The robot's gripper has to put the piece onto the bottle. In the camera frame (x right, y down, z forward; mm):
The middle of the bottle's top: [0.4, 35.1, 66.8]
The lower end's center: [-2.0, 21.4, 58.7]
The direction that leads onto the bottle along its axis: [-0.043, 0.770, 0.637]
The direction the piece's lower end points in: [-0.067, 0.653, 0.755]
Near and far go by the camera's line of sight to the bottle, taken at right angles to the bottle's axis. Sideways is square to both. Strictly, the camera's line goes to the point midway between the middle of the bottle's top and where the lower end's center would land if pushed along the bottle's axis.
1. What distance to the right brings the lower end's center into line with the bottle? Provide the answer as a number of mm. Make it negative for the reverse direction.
3

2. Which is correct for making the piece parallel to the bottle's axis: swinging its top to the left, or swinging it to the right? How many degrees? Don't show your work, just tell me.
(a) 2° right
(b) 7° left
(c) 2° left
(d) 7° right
c

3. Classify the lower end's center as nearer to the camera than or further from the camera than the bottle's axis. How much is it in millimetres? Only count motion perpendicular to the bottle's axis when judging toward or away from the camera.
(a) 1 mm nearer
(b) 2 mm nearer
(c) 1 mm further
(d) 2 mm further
d

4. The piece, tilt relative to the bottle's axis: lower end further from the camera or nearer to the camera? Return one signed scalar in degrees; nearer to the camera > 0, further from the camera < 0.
-9
